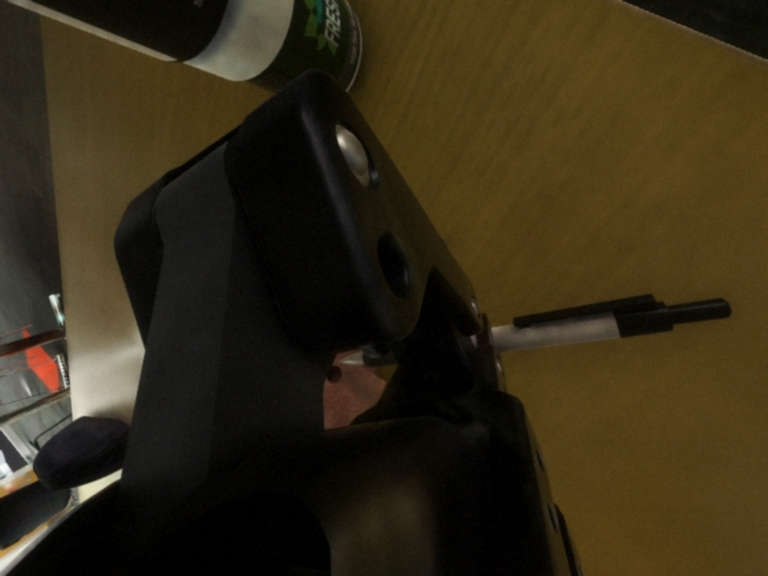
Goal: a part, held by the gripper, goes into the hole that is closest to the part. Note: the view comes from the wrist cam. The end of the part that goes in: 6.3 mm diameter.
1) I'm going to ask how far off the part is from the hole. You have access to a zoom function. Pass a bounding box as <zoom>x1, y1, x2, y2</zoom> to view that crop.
<zoom>290, 300, 390, 400</zoom>
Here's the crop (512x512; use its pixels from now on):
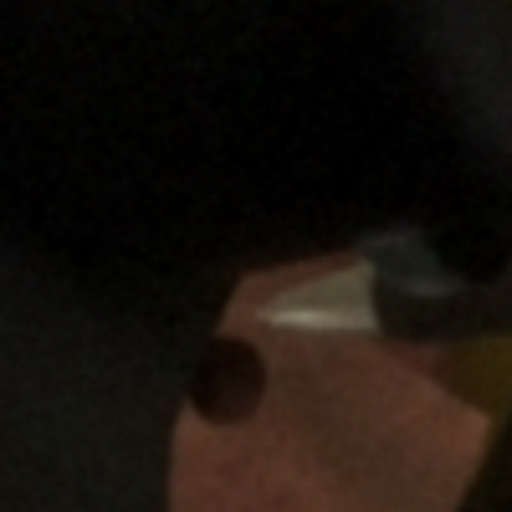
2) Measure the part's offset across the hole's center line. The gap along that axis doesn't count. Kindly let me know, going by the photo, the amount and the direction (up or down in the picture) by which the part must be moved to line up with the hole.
Down, 6.0 mm
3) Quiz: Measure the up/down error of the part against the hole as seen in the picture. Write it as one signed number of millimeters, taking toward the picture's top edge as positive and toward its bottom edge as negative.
+6.0 mm
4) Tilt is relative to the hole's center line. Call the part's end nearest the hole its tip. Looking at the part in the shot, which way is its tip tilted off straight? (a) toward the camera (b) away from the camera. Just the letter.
a
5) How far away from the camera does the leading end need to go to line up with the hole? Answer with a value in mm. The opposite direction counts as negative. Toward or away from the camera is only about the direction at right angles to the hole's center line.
-0.2
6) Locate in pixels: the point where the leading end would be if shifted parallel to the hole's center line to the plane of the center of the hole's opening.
(222, 322)
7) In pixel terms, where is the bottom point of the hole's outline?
(231, 426)
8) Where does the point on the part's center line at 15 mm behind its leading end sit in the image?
(370, 299)
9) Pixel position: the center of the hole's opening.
(226, 380)
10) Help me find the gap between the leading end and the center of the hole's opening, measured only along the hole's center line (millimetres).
8.8 mm
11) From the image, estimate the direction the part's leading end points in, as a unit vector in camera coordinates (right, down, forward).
[-0.80, 0.24, 0.55]
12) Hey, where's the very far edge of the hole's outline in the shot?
(265, 373)
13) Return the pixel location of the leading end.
(260, 315)
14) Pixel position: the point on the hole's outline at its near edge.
(186, 387)
